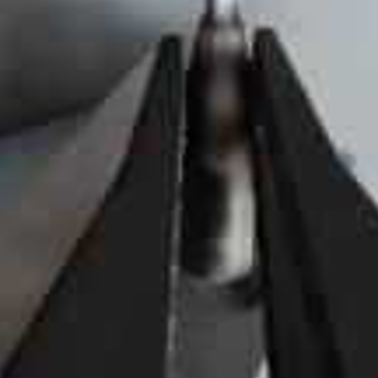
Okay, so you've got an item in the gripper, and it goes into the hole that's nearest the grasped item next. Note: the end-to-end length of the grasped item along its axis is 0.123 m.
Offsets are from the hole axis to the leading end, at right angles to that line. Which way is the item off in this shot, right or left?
It's off to the left.
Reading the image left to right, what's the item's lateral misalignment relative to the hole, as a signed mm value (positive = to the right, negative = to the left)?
-3.9 mm
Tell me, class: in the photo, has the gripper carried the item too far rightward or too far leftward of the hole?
It has carried it too far leftward.
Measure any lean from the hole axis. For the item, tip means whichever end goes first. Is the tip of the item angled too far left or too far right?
Too far right
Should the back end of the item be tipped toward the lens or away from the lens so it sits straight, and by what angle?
Toward the lens, 17°
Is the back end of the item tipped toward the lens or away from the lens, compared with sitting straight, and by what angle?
Away from the lens, 17°
